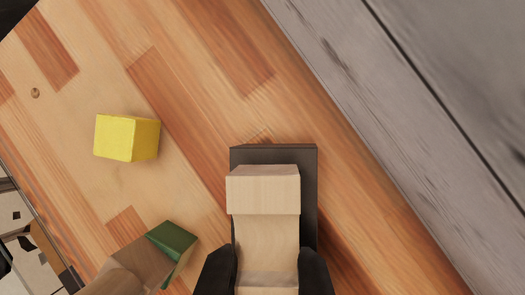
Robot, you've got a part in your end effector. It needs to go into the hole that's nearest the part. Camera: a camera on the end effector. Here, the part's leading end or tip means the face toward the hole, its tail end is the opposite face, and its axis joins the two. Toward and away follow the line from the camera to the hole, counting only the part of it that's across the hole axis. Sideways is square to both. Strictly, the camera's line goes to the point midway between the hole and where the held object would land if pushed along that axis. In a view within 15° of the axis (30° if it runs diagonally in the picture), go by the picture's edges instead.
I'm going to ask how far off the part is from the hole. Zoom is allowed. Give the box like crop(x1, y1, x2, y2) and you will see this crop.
crop(100, 50, 340, 290)
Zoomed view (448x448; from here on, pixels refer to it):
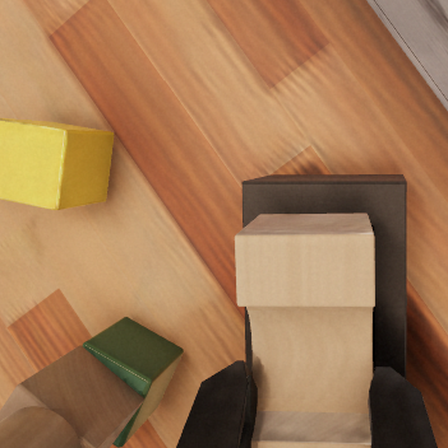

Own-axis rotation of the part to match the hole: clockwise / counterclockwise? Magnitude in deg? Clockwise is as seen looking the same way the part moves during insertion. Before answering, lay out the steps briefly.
Across its leading end, its midline runs from (262, 323) to (369, 324)
Matched to the hole, that would run from (262, 322) to (369, 324)
So it's rolled about 1° counterclockwise
Answer: Clockwise, 1 degree

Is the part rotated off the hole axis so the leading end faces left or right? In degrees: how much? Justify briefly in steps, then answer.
Leading end at (315, 323)
20 mm back along its center line: (310, 355)
If it were straight, that would be at (302, 354)
The difference has a component of 7.7 px right
At about 4.4 px/mm, that's 7.7 / 4.4 = 1.8 mm
Its tail end leans asin(1.8 / 20) = 5° that way, so its leading end points left
Answer: Left, 5 degrees

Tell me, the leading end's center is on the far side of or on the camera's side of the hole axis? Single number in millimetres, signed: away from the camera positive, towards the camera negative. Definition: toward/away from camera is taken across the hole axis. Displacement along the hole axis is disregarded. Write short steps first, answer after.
Leading end at (315, 323), hole at (319, 330)
Gap along the axis ≈ 13.7 mm
Pushed straight in, it lands at (322, 307)
Its miss has a component of 22.1 px towards the camera
Scale that way ≈ 3.21 px/mm
Offset = 22.1 / 3.21 = 6.9 mm
Answer: -6.9

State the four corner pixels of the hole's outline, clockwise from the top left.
(264, 223), (374, 225), (375, 437), (268, 428)

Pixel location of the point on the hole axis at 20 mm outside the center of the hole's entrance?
(308, 358)

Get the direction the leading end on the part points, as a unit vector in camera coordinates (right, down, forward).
[0.09, -0.08, 0.99]

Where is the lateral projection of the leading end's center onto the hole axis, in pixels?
(312, 348)

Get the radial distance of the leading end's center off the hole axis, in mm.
7.1 mm

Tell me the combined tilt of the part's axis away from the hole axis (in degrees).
5 degrees
